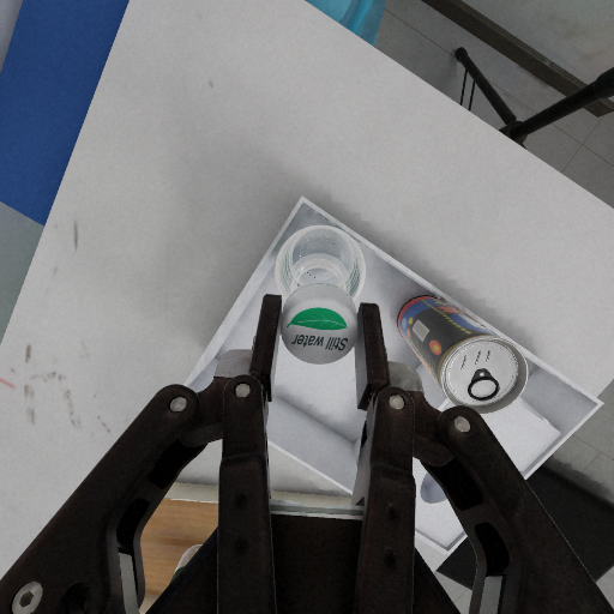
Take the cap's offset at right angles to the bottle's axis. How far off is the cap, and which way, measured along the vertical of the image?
10 mm toward the bottom
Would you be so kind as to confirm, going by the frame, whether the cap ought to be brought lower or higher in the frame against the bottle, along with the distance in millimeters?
Higher, 10 mm
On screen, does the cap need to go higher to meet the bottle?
Yes
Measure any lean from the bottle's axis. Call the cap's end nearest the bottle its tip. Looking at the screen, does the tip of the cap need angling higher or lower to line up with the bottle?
Lower
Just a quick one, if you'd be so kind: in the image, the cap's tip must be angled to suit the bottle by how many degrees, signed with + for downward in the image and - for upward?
+11°
